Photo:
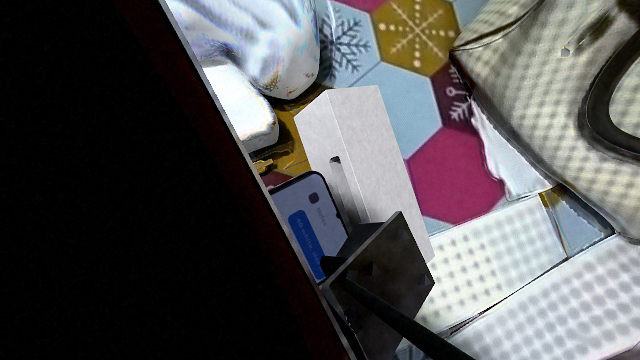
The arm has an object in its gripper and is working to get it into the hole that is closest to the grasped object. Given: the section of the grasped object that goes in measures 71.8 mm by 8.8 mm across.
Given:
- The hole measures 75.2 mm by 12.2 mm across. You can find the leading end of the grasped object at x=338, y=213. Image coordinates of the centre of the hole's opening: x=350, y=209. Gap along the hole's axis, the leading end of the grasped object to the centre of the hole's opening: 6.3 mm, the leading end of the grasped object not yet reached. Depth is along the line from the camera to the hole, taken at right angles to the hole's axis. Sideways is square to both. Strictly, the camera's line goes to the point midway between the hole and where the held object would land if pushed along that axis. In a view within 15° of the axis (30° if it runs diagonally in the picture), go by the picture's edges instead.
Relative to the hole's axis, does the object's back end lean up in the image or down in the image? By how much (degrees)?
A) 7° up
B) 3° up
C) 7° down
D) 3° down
D

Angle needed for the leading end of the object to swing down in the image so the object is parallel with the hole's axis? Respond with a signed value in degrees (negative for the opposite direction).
3

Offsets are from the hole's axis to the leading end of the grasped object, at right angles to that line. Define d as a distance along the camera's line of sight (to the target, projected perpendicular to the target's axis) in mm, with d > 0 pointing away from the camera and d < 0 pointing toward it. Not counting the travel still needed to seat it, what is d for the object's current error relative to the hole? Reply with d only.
6

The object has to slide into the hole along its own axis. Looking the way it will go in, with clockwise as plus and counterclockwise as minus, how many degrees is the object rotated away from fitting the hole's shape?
+6°

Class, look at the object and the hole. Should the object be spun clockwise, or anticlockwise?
anticlockwise

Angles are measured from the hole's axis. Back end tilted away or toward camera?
away

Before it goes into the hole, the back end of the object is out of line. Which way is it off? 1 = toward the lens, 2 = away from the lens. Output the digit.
2

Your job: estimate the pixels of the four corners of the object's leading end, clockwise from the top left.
x=318, y=172, x=323, y=172, x=358, y=253, x=352, y=249

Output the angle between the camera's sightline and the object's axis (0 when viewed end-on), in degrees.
70°

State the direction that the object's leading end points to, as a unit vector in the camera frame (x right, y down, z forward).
[0.84, -0.43, 0.34]

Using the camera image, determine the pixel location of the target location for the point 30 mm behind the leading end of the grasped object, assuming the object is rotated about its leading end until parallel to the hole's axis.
x=303, y=231

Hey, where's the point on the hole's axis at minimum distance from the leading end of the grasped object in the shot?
x=344, y=212

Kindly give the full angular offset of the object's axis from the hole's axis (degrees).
16°
